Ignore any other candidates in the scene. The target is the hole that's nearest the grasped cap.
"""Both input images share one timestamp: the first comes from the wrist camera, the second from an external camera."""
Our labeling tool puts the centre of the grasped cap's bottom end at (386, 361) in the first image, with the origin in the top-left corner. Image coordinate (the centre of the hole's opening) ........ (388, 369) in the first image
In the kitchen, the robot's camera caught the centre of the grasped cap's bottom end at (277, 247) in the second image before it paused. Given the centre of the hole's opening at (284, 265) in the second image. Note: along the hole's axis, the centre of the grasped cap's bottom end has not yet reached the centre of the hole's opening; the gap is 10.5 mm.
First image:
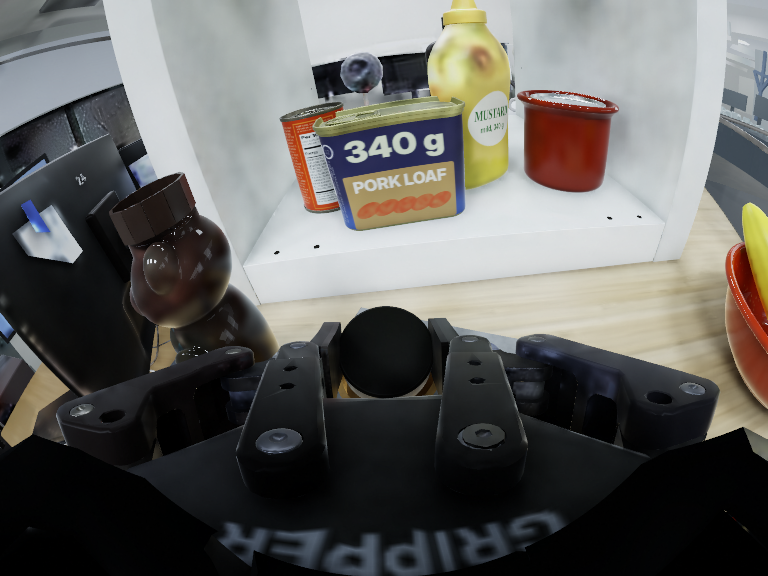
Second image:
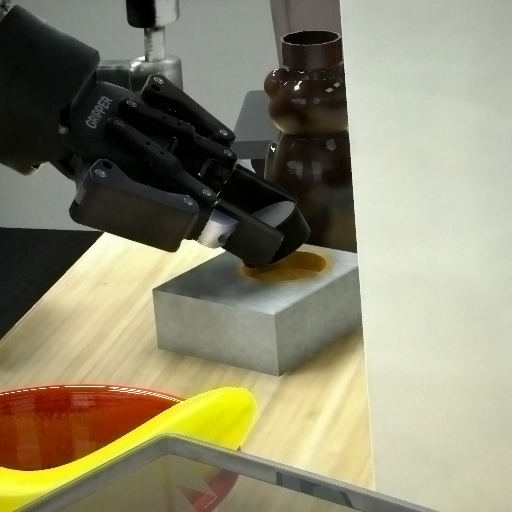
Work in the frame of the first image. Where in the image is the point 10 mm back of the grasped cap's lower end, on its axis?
(386, 354)
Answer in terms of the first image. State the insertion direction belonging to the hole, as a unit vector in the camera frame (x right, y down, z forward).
[0.15, 0.76, 0.63]
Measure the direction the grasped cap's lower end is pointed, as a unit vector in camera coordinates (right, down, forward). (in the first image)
[0.03, 0.48, 0.88]
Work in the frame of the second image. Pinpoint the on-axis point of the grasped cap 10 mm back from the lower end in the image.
(268, 231)
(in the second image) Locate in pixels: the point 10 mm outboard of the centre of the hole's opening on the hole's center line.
(283, 247)
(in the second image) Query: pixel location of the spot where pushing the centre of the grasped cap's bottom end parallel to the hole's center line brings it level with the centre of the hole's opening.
(278, 266)
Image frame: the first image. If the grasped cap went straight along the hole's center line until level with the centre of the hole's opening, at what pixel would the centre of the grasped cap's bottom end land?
(389, 374)
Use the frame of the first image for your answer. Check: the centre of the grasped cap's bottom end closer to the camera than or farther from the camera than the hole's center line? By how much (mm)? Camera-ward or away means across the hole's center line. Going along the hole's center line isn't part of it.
3.0 mm closer
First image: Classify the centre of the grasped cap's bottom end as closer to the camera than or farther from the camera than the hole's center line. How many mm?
3.0 mm closer
